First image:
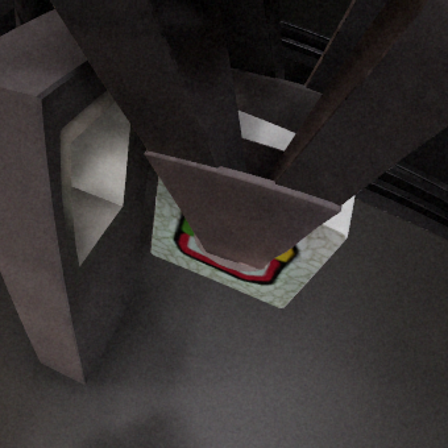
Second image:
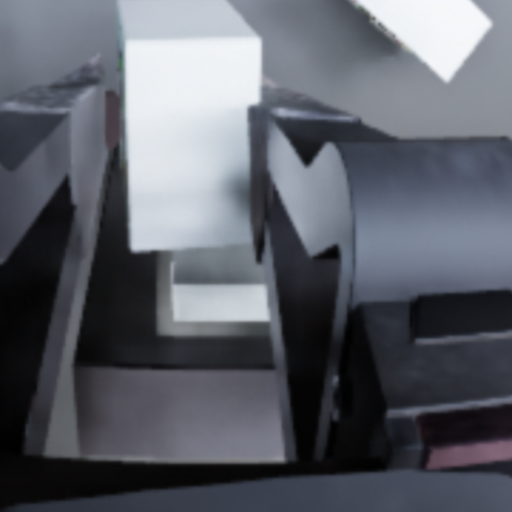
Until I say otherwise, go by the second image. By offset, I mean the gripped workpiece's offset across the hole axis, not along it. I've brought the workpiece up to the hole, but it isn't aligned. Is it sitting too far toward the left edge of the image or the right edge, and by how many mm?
The left edge, 10.3 mm

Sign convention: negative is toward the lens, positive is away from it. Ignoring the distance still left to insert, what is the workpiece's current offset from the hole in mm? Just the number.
1.3

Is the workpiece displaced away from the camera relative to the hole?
Yes

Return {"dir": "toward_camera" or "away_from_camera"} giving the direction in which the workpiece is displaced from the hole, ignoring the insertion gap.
{"dir": "away_from_camera"}

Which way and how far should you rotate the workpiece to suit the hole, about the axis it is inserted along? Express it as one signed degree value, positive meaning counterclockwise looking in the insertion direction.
-7°

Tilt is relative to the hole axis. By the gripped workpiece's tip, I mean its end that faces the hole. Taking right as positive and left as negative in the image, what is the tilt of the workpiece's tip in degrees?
2°
